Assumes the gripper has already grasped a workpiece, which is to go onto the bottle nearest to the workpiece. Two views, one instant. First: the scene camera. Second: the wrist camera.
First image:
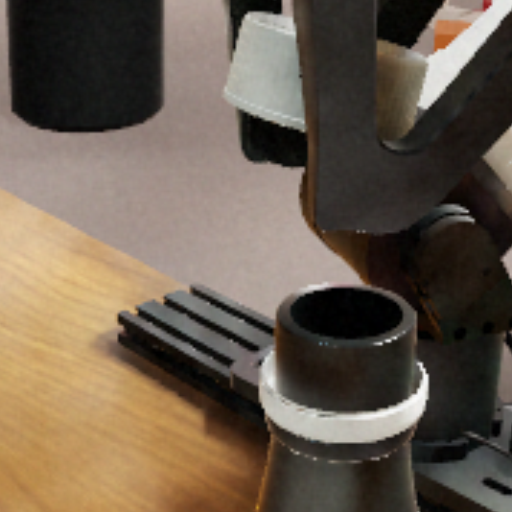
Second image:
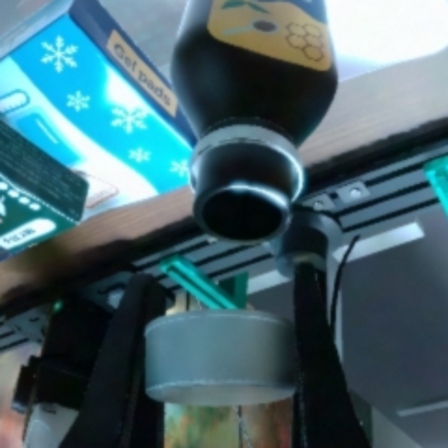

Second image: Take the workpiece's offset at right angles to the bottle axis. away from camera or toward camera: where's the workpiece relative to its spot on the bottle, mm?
toward camera, 6.7 mm
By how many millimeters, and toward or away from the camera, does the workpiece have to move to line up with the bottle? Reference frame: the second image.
6.7 mm away from the camera.
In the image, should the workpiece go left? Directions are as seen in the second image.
No
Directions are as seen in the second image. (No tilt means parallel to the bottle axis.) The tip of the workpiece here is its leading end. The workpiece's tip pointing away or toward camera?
toward
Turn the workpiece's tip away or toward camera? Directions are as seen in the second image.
away
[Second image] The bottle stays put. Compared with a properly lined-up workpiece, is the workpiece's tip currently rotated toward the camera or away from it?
The tip is rotated 13° toward the camera.
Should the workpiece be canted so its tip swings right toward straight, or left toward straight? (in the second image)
Right
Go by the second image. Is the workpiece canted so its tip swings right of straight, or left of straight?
Left
